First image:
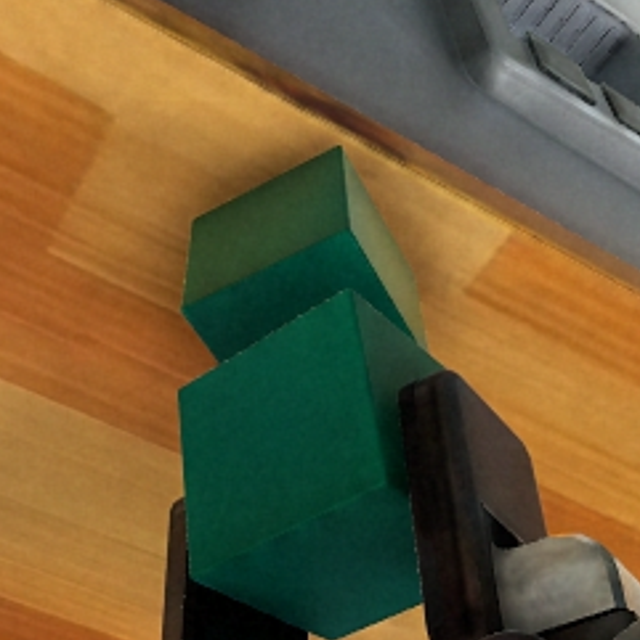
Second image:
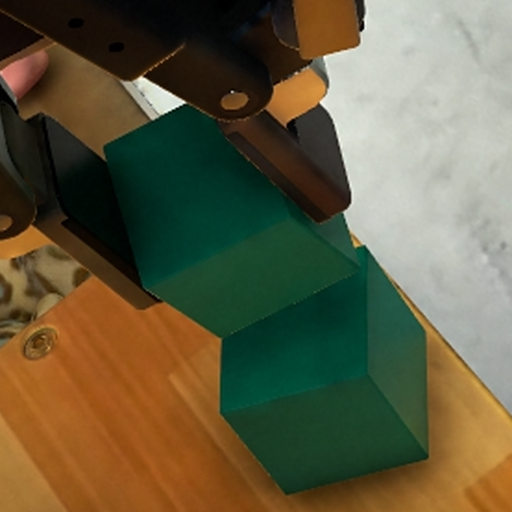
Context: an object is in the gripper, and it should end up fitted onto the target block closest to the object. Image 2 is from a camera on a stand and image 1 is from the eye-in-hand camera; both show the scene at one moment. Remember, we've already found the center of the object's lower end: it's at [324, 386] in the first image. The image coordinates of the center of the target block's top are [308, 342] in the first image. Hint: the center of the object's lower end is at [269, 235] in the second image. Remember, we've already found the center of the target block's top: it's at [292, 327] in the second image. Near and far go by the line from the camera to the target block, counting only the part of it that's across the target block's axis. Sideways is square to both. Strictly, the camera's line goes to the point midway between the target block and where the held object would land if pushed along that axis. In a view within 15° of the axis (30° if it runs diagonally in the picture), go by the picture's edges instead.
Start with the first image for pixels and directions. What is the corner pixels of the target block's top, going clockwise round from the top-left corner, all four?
[177, 311], [349, 227], [434, 372], [273, 441]

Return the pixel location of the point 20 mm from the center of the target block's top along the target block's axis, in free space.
[311, 423]

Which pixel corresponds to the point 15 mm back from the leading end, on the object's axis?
[339, 477]

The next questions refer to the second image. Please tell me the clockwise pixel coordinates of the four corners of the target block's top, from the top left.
[220, 282], [366, 241], [367, 374], [216, 414]

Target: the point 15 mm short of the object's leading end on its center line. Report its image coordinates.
[230, 207]

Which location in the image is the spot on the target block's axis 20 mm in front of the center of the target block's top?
[244, 264]

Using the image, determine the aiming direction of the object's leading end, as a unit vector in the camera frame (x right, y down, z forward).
[0.43, 0.32, 0.84]

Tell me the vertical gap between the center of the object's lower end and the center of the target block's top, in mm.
20.0

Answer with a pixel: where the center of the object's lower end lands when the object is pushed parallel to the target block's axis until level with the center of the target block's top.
[315, 299]

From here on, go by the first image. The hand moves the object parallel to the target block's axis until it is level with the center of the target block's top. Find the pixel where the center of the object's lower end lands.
[320, 306]

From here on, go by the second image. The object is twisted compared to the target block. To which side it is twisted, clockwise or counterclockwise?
Counterclockwise

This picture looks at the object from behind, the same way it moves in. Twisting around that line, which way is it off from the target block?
Counterclockwise.

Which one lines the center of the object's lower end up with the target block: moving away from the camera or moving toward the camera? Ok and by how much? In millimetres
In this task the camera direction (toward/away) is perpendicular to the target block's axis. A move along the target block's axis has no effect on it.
2.2 mm toward

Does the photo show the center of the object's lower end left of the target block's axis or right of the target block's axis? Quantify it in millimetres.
6.5 mm right

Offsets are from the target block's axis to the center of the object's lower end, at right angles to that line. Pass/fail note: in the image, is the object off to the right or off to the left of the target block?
Off to the right

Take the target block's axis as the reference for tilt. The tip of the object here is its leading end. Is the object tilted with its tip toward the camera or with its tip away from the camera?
It's tilted 13° with its tip away from the camera.

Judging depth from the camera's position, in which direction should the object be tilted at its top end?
Away from the camera's position

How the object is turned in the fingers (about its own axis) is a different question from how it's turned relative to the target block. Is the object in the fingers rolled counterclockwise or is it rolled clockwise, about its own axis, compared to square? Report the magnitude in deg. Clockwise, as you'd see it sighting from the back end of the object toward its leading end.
1° counterclockwise
